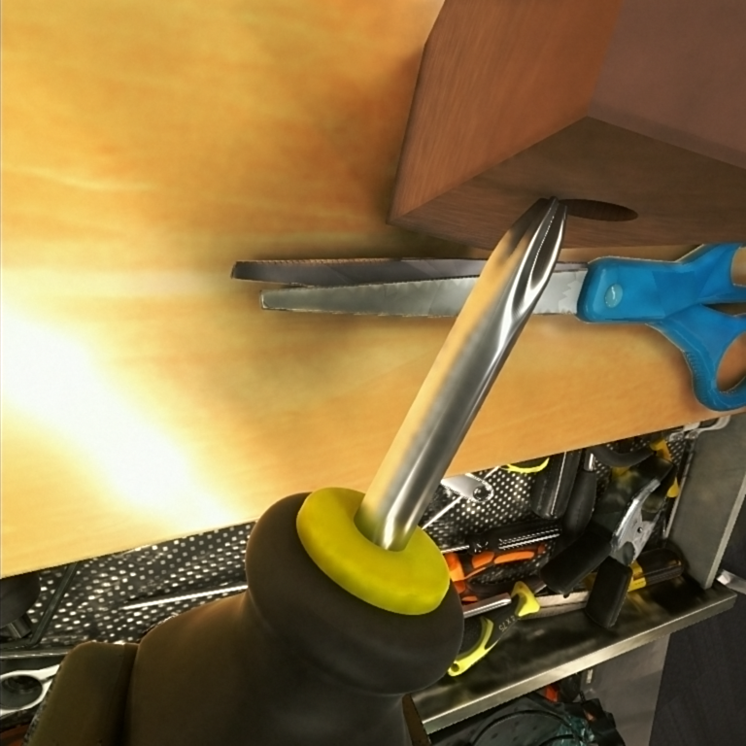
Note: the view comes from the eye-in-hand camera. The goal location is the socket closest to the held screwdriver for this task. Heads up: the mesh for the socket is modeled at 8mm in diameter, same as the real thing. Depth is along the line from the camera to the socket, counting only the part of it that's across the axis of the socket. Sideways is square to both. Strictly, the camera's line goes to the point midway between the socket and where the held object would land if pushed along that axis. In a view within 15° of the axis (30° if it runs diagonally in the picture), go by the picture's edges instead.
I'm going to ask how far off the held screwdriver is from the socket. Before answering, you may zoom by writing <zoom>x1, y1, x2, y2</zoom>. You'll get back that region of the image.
<zoom>296, 70, 746, 520</zoom>
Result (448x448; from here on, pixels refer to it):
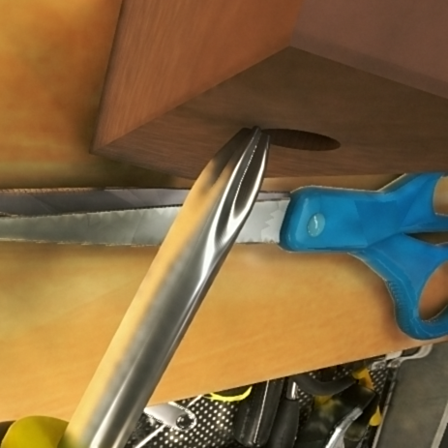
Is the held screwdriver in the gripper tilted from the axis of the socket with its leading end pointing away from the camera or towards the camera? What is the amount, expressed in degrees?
away, 13°
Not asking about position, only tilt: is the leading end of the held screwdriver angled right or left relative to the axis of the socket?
right
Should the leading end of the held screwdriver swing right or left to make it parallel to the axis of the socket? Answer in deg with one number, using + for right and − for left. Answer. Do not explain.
-10
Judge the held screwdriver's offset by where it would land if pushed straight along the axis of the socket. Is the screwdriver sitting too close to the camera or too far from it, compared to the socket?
Too close
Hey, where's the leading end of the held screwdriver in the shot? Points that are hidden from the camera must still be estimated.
[256, 132]
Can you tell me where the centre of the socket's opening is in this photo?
[295, 140]
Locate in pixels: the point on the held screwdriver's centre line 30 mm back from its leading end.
[110, 403]
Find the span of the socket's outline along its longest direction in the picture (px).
88 px
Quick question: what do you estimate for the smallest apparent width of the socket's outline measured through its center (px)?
19 px
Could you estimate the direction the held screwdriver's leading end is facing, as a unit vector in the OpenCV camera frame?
[0.45, -0.89, -0.10]
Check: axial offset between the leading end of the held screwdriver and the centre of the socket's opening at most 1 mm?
yes
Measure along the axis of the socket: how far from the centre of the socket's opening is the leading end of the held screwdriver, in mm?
1 mm
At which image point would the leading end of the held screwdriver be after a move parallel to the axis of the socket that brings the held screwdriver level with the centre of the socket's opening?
[258, 126]
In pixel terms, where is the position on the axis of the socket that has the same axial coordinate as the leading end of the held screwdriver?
[293, 145]
